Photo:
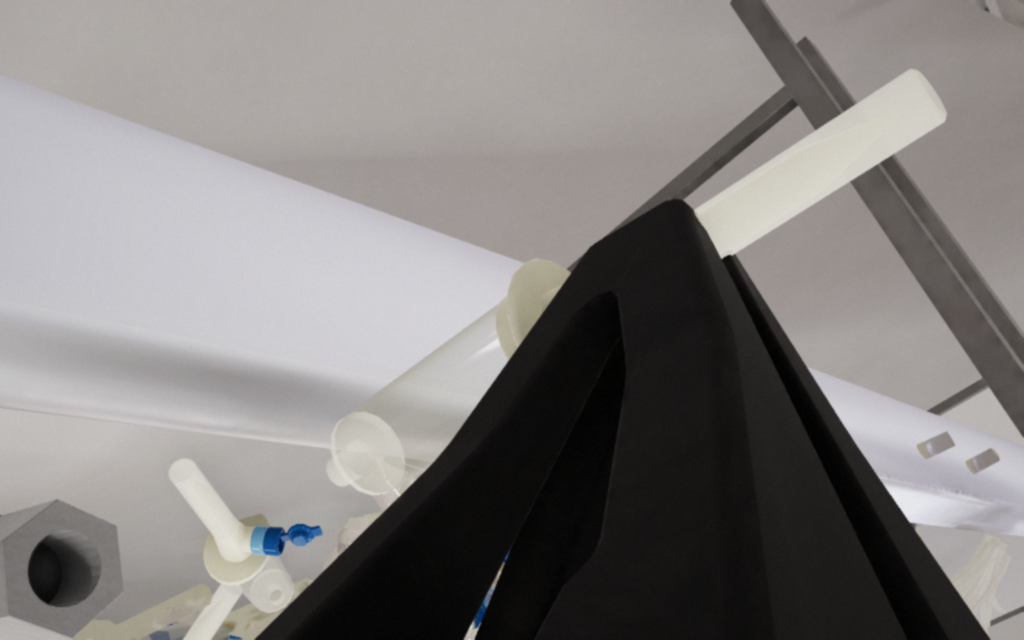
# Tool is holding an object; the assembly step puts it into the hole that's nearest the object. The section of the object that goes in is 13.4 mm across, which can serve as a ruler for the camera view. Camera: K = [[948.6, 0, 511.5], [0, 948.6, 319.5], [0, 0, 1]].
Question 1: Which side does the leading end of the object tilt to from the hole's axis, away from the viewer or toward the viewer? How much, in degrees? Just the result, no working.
3° away
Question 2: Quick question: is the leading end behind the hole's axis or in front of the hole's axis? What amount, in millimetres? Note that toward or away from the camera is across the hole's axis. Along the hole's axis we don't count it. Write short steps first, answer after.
Leading end at (339, 471), hole at (65, 568)
Gap along the axis ≈ 79.5 mm
Pushed straight in, it lands at (68, 538)
Its miss has a component of 7.7 px away from the viewer
Scale that way ≈ 4.93 px/mm
Offset = 7.7 / 4.93 = 1.6 mm
Answer: 1.6 mm behind
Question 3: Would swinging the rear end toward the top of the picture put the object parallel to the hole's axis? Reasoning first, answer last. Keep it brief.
Leading end at (339, 471)
50 mm back along its center line: (575, 320)
If it were straight, that would be at (614, 404)
The difference has a component of 89.4 px toward the top of the picture
At about 8.03 px/mm, that's 89.4 / 8.03 = 11.1 mm
Its rear end leans asin(11.1 / 50) = 13° that way, so its leading end points toward the bottom of the picture
Answer: no
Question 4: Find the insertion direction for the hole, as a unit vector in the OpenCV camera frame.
[-0.79, 0.26, 0.56]
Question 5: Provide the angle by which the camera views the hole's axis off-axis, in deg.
28
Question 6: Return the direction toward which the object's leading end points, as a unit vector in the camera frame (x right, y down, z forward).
[-0.69, 0.47, 0.56]
